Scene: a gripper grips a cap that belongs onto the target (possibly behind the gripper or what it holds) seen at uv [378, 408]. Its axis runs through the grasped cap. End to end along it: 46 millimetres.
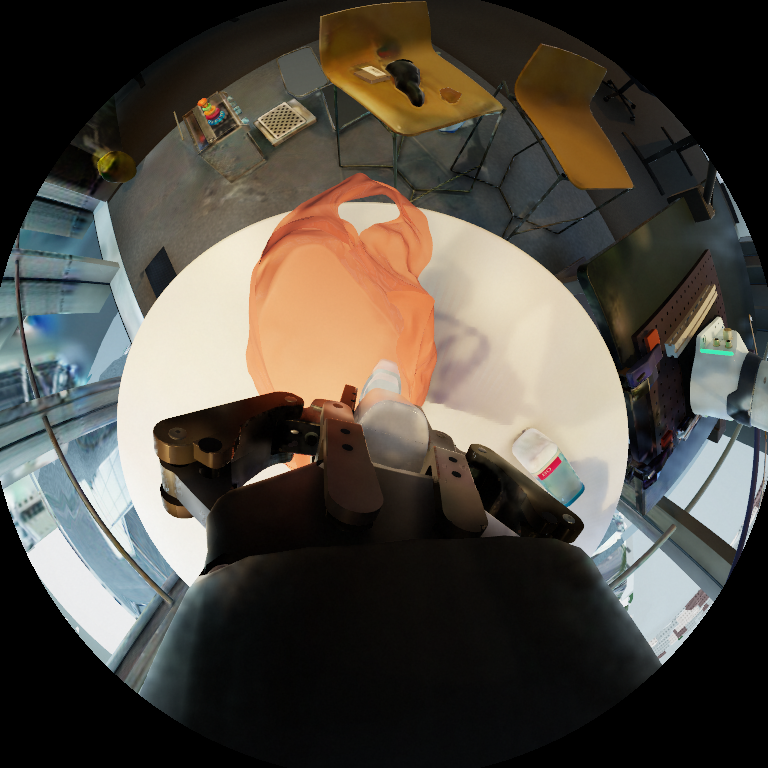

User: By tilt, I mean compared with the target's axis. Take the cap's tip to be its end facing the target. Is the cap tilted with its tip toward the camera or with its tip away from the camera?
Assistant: It's tilted 8° with its tip away from the camera.

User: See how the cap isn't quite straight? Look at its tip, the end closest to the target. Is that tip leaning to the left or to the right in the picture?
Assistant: Left
